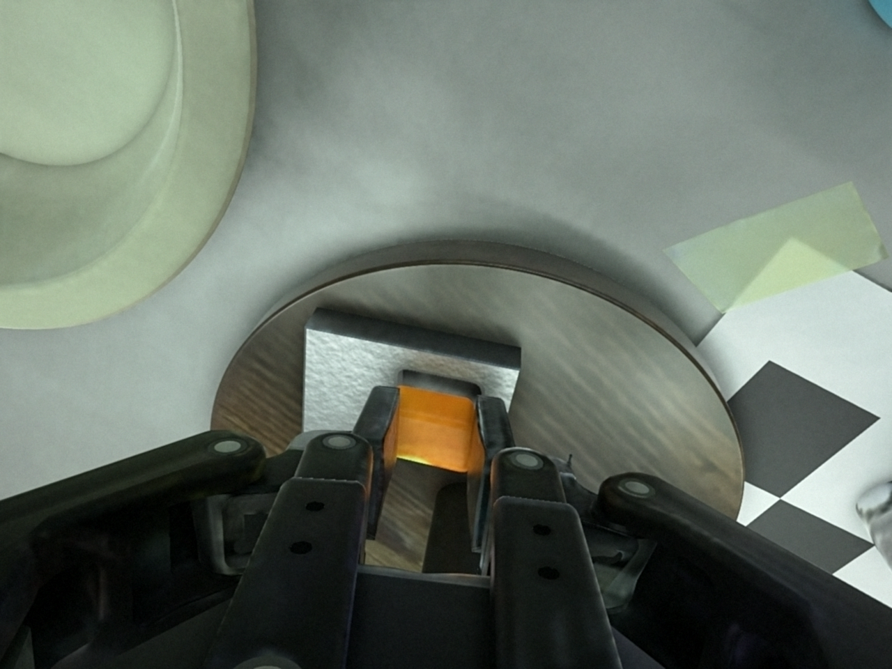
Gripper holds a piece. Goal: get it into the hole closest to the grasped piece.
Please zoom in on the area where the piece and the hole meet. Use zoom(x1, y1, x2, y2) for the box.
zoom(340, 310, 520, 490)
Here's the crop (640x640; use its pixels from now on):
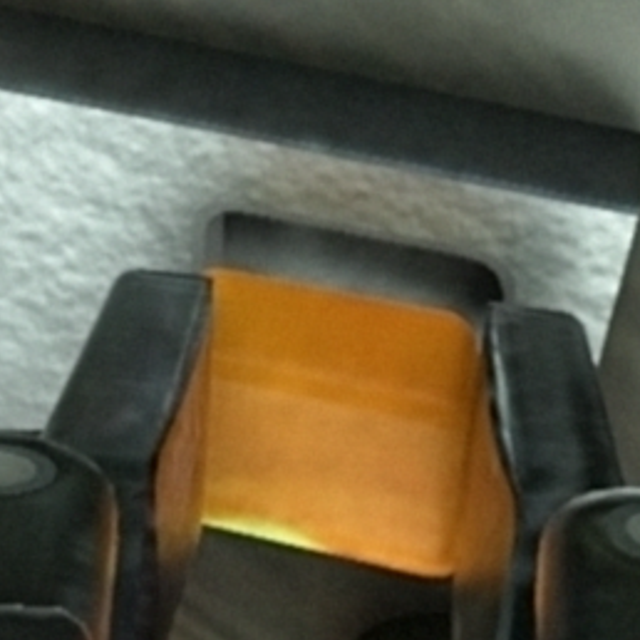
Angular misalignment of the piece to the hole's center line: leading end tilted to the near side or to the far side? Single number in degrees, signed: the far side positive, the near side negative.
5
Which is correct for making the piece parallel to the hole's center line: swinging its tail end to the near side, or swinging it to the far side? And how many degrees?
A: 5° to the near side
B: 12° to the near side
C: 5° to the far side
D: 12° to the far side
C
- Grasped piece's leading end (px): (334, 371)
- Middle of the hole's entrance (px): (351, 327)
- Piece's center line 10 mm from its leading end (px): (315, 453)
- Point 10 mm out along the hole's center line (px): (332, 415)
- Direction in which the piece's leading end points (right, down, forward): [0.12, -0.45, 0.89]
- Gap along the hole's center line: 4.7 mm
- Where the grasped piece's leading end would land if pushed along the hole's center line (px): (343, 331)
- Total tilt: 5°
